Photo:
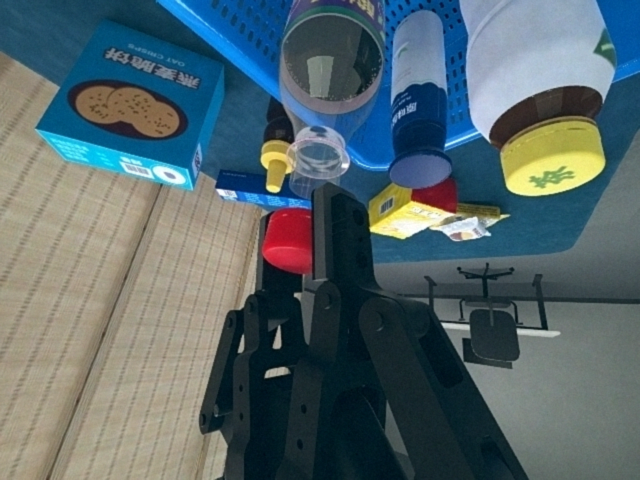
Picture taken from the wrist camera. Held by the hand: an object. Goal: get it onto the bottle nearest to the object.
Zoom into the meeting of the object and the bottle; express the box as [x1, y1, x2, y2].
[210, 90, 390, 270]
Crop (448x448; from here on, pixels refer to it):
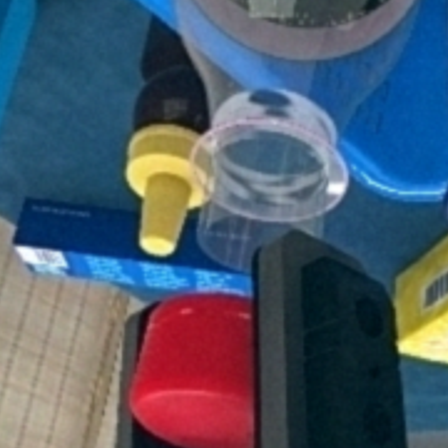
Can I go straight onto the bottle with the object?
Not yet. Tilt the object's back end 3° right and 8° away from the camera, pivoting on its leading end. Shift the object 1.8 mm right and 6.2 mm away from the camera. Then push it straight on.
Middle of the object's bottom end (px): [234, 342]
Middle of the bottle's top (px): [258, 245]
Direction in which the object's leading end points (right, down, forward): [0.16, -0.87, 0.47]
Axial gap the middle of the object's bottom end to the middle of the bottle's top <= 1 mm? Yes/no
No
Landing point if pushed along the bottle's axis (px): [251, 227]
